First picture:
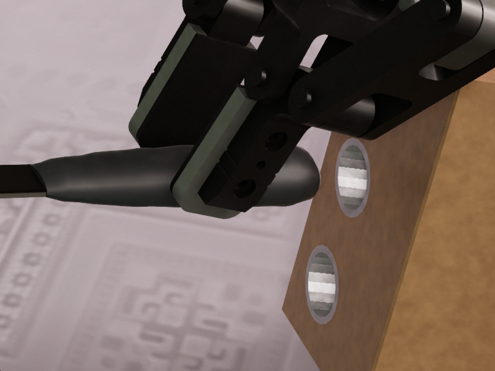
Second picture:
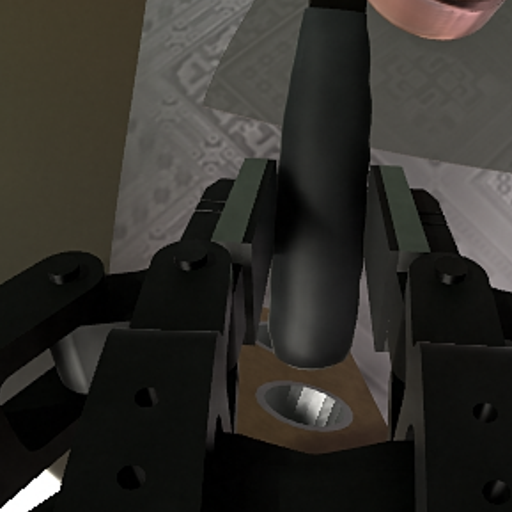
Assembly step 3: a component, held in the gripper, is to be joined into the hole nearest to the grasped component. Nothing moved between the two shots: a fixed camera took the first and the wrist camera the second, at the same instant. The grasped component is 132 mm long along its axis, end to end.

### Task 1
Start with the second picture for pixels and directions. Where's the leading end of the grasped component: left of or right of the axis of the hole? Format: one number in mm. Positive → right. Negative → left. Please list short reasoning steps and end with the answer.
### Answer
Leading end at (308, 363), hole at (305, 404)
Gap along the axis ≈ 14.5 mm
Pushed straight in, it lands at (293, 406)
Its miss has a component of 10.8 px left
Scale that way ≈ 3.69 px/mm
Offset = 10.8 / 3.69 = 2.9 mm
Answer: -2.9
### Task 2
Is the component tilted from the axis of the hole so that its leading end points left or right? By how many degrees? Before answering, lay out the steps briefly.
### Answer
Leading end at (308, 363)
50 mm back along its center line: (326, 171)
If it were straight, that would be at (374, 180)
The difference has a component of 47.7 px left
At about 4.38 px/mm, that's 47.7 / 4.38 = 10.9 mm
Its tail end leans asin(10.9 / 50) = 13° that way, so its leading end points right
Answer: Right, 13 degrees
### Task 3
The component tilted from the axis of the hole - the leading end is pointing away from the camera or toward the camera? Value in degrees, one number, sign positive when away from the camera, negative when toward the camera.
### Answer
+2
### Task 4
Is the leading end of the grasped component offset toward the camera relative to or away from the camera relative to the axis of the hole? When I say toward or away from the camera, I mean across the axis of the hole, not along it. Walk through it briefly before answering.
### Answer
The second picture: leading end at (308, 363), hole at (305, 404)
The first picture: leading end at (311, 173), hole at (352, 177)
Let g be the gap along the axis, d the offset away from the second picture's camera, and s the offset to the right in the second picture
s ≈ -2.9 mm
In the second picture it looks 10.5 mm out along the axis: 0.83 g + 0.56 d + 0.01 s = 10.5
In the first picture it looks 0.2 mm across the axis (down is positive): 0.72 d - 0.69 s = 0.2
Solving: g = 14.4 mm, d = -2.5 mm
Answer: Toward
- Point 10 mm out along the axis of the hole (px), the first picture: (320, 173)
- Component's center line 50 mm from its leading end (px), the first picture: (156, 175)
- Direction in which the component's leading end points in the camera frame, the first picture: [0.86, -0.02, 0.51]
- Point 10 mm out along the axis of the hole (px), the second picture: (316, 376)
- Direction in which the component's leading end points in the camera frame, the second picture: [-0.10, 0.97, 0.21]
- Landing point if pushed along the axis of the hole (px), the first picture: (357, 178)
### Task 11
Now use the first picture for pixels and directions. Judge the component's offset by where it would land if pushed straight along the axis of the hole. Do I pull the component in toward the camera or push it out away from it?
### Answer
Push it out away from the camera, 3.9 mm.
